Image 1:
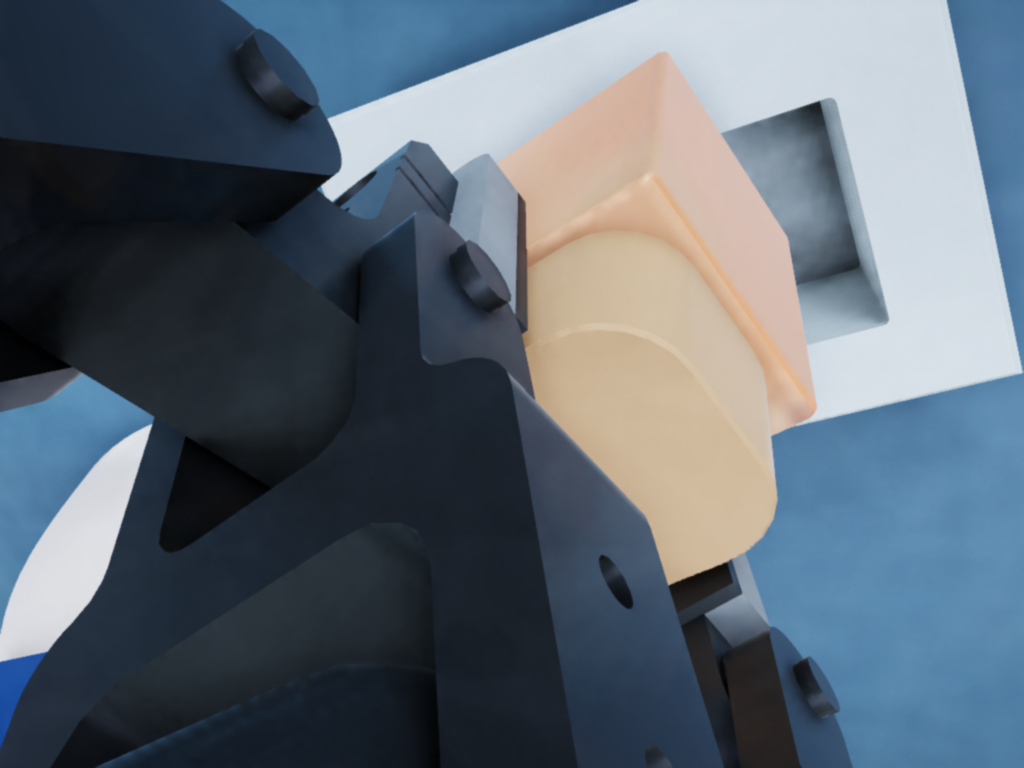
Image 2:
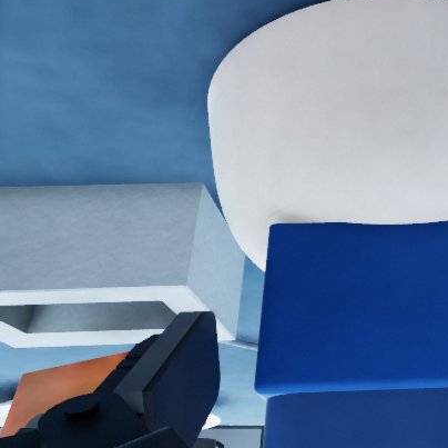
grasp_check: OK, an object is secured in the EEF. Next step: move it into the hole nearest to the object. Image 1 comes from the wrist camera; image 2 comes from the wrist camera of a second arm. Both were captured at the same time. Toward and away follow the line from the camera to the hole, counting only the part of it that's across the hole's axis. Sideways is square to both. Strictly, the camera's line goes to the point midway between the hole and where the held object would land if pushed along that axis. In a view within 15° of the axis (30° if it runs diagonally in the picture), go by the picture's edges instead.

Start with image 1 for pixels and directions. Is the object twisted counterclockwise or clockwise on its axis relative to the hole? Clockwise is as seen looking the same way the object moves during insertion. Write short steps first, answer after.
Across its leading end, its midline runs from [468, 182] to [597, 347]
Matched to the hole, that would run from [493, 169] to [572, 356]
So it's rolled about 15° counterclockwise
Answer: Counterclockwise
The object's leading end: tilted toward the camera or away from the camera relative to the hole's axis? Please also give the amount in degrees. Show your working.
Leading end at [535, 268]
10 mm back along its center line: [525, 302]
If it were straight, that would be at [522, 287]
The difference has a component of 13.5 px away from the camera
At about 7.21 px/mm, that's 13.5 / 7.21 = 1.9 mm
Its tail end leans asin(1.9 / 10) = 11° that way, so its leading end points toward the camera
Answer: Toward, 11°
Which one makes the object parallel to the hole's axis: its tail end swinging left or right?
Left
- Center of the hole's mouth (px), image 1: [646, 277]
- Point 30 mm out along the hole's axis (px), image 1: [630, 337]
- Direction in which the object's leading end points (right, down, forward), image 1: [0.15, -0.56, 0.82]
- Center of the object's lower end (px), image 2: [120, 374]
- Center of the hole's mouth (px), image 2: [89, 317]
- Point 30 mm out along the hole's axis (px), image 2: [70, 399]
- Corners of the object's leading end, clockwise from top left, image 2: [21, 374], [171, 342], [214, 375], [76, 403]
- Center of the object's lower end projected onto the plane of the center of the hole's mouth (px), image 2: [130, 324]
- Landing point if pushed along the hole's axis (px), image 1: [556, 236]
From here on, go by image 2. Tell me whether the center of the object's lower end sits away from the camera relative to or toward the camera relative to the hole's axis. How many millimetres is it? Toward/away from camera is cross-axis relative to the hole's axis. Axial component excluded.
Away, 4.4 mm
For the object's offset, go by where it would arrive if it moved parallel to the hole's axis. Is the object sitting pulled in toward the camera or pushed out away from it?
Pushed out away from the camera, 4.4 mm.
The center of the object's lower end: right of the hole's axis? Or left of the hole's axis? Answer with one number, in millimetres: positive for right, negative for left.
14.9
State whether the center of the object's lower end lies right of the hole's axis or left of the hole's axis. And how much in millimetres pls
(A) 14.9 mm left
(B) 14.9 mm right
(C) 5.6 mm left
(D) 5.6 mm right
B
